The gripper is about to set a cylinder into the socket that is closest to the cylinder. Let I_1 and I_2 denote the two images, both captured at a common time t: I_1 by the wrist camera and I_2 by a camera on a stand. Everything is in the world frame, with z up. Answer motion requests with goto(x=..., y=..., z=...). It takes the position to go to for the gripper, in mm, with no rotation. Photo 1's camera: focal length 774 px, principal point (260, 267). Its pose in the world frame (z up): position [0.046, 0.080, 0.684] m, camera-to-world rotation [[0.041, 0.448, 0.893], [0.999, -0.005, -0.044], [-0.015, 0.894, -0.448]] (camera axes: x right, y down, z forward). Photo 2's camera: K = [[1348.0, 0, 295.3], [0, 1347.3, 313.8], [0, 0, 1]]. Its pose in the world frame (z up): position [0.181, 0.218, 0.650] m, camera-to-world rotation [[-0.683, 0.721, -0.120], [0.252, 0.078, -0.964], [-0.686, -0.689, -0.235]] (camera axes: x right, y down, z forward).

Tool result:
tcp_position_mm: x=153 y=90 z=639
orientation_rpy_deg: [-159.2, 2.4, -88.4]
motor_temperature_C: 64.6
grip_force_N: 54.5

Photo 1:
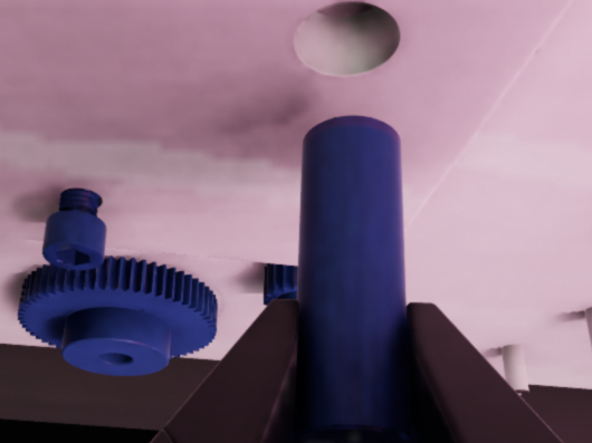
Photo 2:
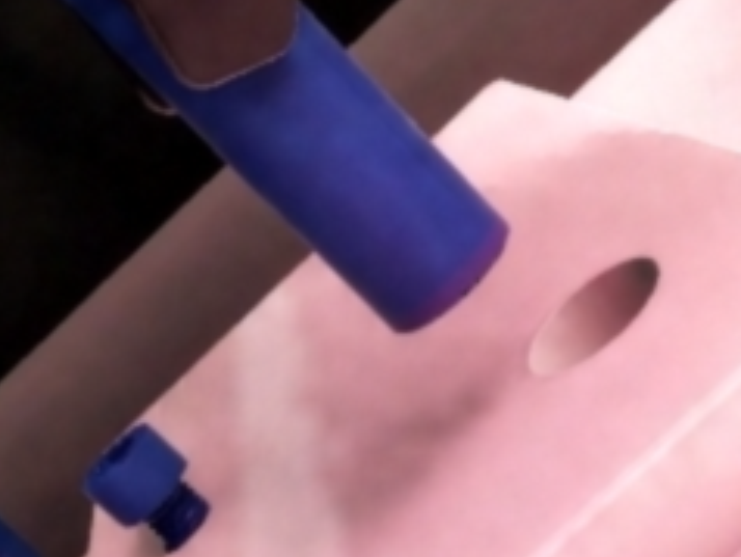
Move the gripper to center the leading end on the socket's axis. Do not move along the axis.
goto(x=144, y=89, z=639)
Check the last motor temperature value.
64.6 C
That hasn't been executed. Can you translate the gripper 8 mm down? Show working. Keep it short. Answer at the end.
Now at x=153 y=90 z=639
Move by x=0 y=0 z=-8
x: 153 + 0 = 153
y: 90 + 0 = 90
z: 639 - 8 = 631
Final answer: goto(x=153, y=90, z=631)
